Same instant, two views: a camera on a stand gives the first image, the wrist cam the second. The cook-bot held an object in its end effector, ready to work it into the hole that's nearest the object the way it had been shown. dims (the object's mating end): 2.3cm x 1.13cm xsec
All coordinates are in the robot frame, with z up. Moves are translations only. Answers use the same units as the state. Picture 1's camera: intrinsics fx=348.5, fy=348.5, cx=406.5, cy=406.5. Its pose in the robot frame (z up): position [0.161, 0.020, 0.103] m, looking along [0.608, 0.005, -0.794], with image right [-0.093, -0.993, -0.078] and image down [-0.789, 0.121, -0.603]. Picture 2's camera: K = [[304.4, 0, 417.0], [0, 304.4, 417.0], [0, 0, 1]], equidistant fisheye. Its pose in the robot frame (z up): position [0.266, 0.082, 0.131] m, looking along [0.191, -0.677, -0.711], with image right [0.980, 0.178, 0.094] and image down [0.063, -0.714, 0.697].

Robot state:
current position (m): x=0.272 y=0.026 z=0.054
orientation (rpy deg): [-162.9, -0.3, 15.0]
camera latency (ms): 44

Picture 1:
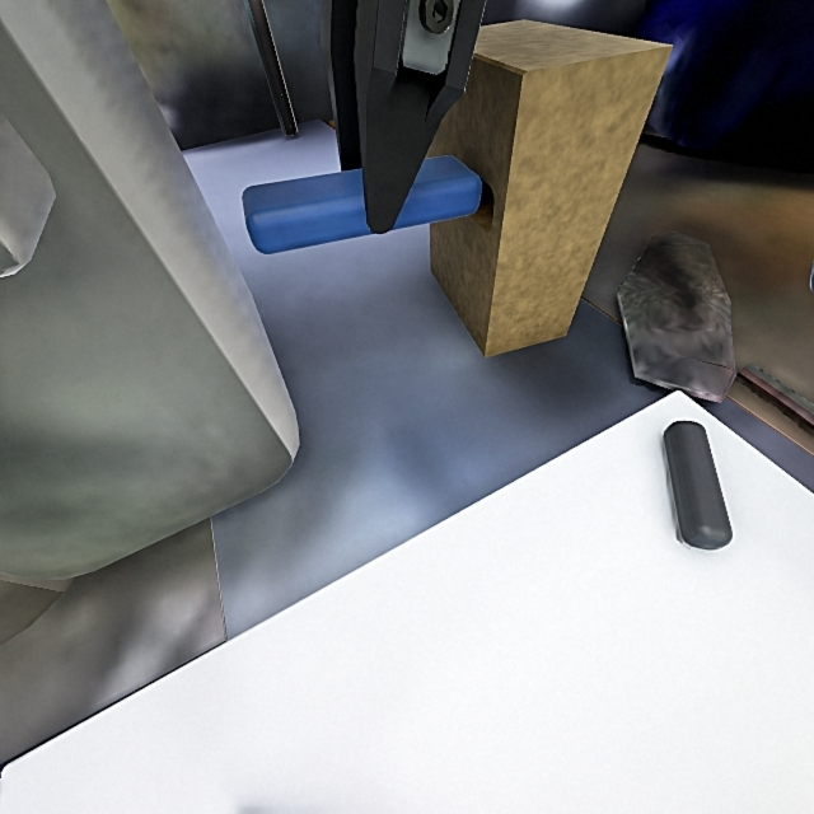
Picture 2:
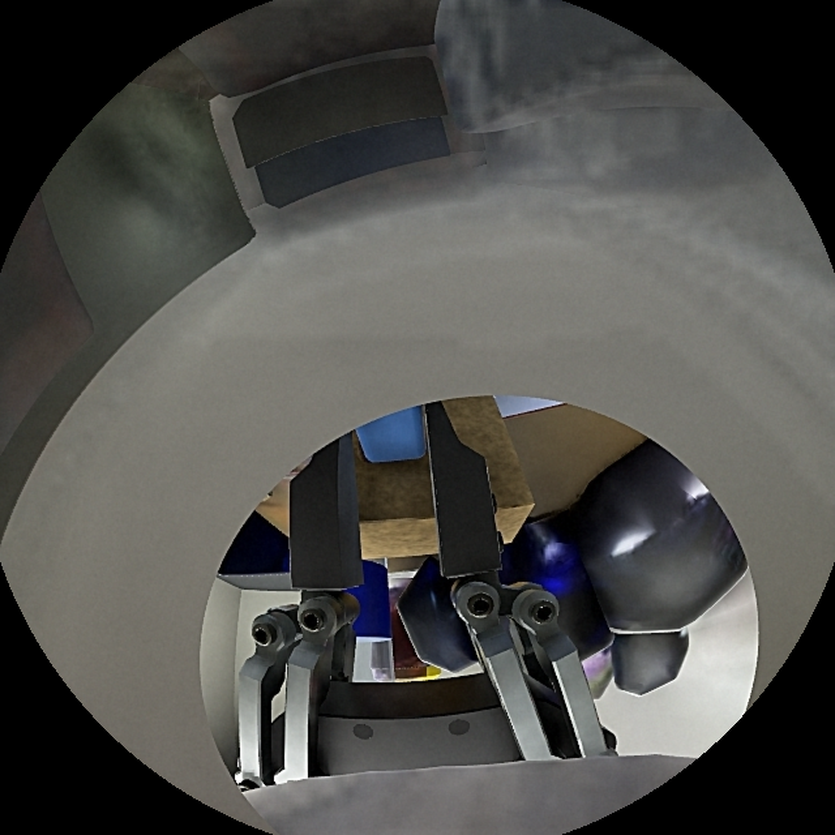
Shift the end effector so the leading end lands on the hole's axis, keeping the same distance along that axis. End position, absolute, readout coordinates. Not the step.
x=0.269 y=0.025 z=0.050
